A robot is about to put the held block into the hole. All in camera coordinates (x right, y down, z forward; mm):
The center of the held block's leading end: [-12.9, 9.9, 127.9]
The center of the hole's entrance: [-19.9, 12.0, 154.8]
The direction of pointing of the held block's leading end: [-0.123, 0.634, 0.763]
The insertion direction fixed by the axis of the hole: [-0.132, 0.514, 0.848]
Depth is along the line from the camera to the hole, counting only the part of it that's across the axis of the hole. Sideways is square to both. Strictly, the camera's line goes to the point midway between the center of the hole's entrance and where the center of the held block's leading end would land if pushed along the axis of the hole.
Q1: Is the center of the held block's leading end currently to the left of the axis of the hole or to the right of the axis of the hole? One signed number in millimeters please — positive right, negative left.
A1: 3.9
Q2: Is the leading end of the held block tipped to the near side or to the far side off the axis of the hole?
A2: near side
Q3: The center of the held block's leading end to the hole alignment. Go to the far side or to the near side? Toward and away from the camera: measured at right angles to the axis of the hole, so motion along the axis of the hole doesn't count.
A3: far side
